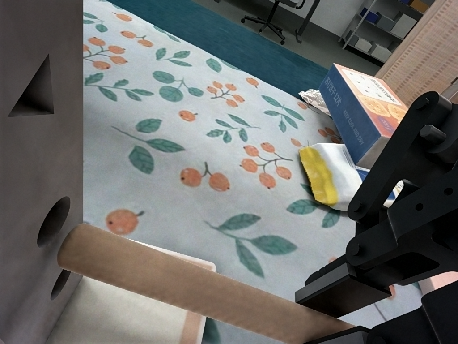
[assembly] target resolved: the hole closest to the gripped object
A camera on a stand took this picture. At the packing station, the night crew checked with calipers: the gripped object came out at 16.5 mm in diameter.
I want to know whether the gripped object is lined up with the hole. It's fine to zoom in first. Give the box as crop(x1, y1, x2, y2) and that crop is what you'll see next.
crop(0, 84, 260, 344)
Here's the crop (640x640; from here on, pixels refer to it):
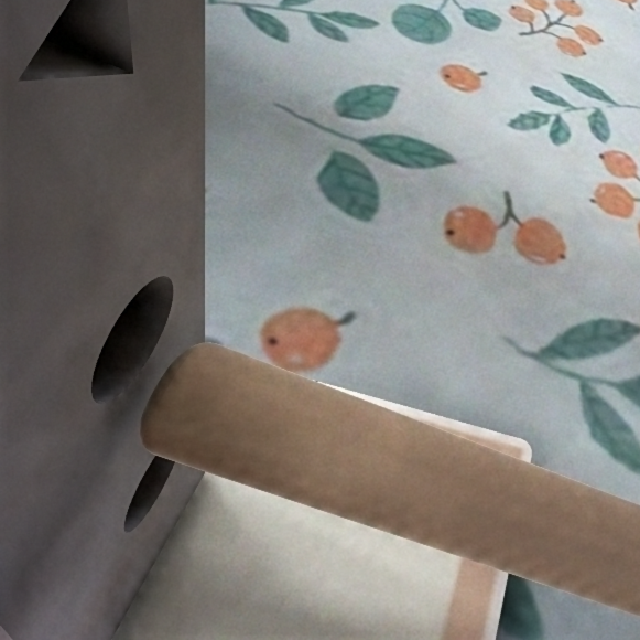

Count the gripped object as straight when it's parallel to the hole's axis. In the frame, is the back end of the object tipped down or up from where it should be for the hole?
down

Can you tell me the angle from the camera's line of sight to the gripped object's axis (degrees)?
80

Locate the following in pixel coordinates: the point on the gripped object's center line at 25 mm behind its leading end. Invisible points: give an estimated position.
[322, 446]

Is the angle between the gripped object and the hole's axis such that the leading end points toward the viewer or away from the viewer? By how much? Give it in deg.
6 deg toward

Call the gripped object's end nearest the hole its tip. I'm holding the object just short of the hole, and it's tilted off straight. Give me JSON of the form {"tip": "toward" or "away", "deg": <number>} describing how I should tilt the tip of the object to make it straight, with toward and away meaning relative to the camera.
{"tip": "away", "deg": 6}

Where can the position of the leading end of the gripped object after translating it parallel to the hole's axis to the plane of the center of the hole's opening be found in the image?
[137, 380]

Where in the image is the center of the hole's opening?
[135, 338]

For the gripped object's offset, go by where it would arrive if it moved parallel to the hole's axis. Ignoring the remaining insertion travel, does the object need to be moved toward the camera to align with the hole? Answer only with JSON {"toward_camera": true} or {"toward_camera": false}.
{"toward_camera": true}

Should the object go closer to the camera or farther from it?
Closer

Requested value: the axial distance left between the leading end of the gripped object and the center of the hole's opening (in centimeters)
0.3

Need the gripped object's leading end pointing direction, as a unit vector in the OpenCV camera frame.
[-0.87, -0.43, -0.23]

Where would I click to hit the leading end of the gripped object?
[156, 386]

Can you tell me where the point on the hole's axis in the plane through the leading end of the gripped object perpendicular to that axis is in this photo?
[155, 344]

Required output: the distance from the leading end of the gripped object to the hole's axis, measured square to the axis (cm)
1.0
